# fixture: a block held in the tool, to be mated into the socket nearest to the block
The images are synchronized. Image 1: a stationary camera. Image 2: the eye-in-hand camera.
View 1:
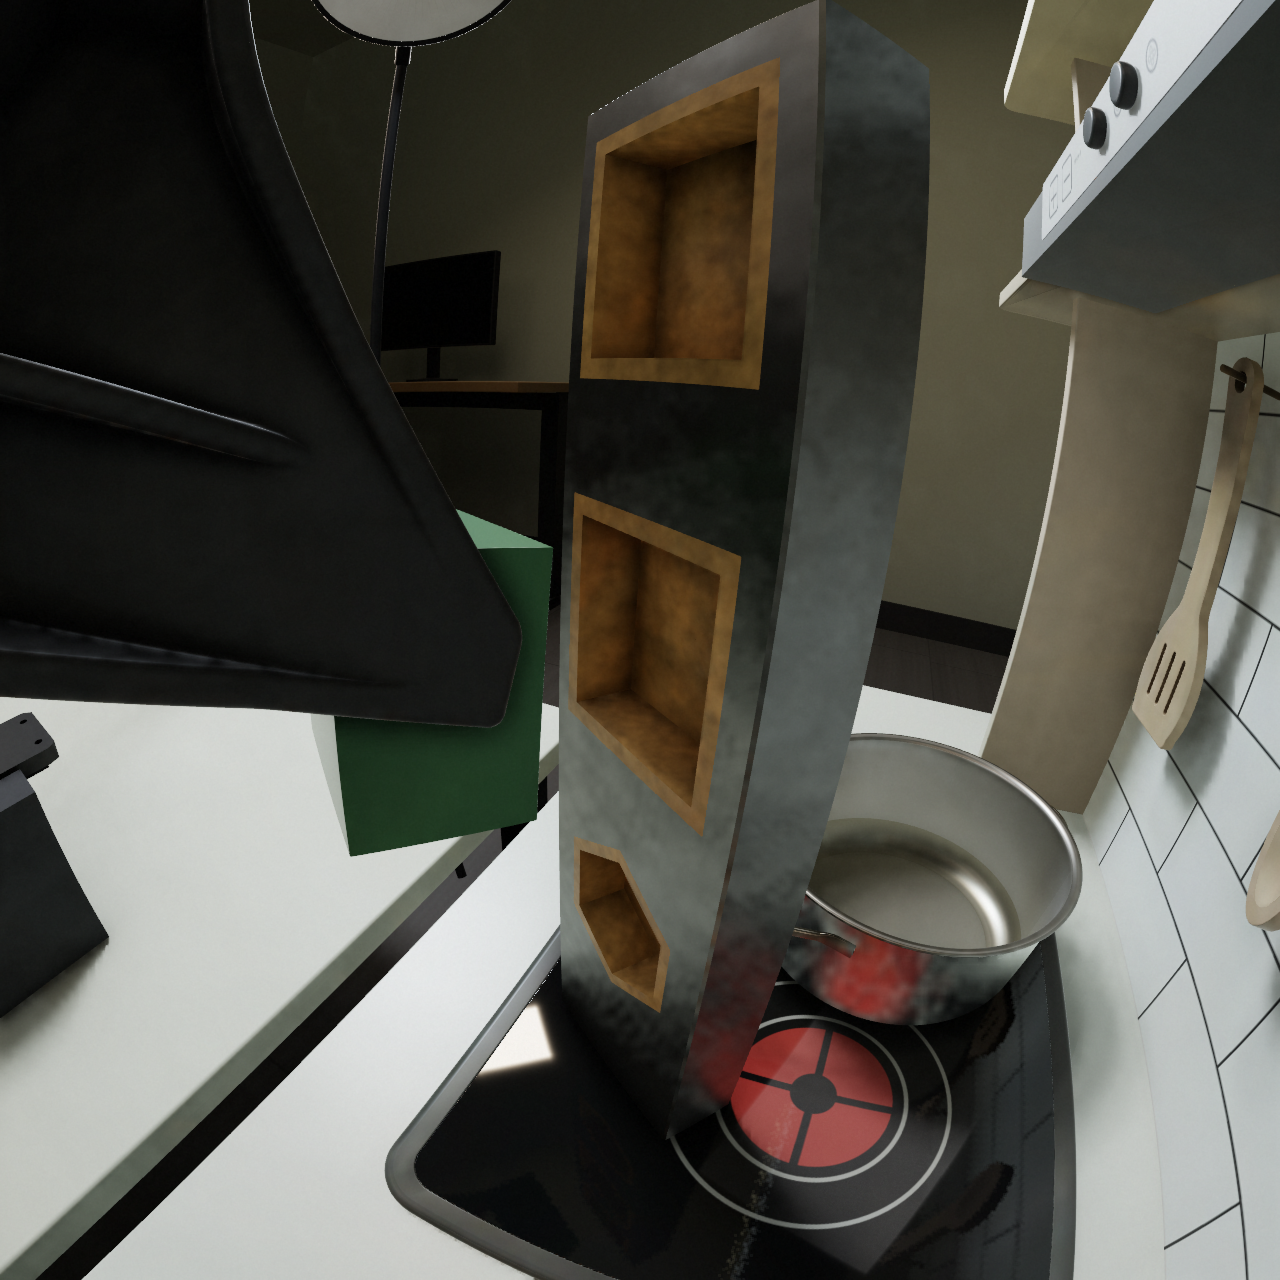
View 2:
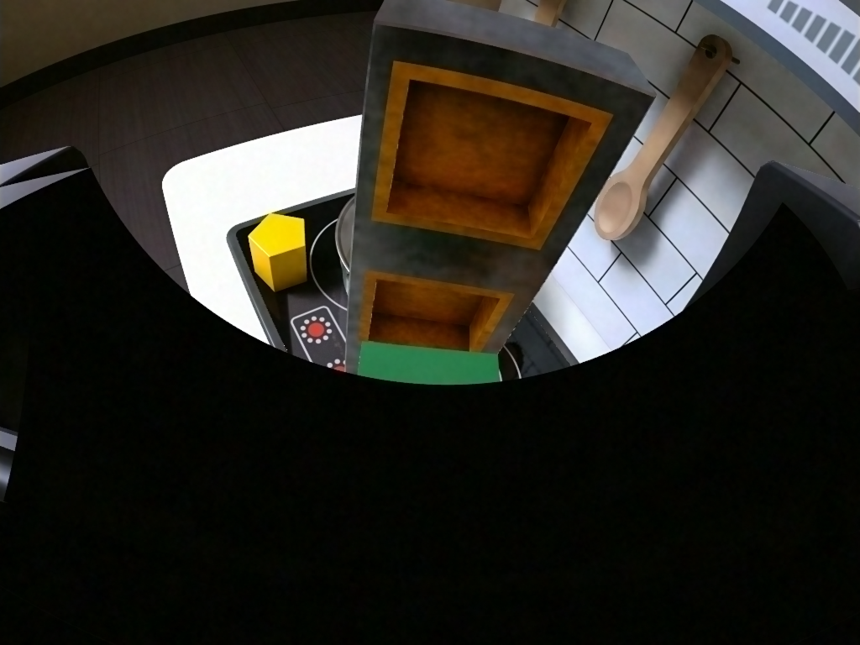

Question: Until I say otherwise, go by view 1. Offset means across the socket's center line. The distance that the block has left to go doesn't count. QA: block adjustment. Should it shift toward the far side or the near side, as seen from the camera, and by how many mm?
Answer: Far side, 1.3 mm
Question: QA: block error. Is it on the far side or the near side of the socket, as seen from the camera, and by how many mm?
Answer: Near side, 1.3 mm
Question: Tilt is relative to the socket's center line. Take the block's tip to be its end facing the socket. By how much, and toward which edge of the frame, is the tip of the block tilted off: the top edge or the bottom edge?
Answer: 5° toward the bottom edge
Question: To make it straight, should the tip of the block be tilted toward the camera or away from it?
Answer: The tip should be tilted 3° toward the camera.
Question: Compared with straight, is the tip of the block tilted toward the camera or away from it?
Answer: The tip is tilted 3° away from the camera.
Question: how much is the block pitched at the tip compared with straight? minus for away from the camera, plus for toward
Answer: -3°
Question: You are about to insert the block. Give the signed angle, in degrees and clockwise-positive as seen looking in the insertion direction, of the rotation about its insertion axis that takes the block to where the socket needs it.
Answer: +4°
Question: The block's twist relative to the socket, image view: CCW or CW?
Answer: CCW
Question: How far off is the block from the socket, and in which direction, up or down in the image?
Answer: 4.7 mm up
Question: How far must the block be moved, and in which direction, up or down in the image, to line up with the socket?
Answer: 4.7 mm down
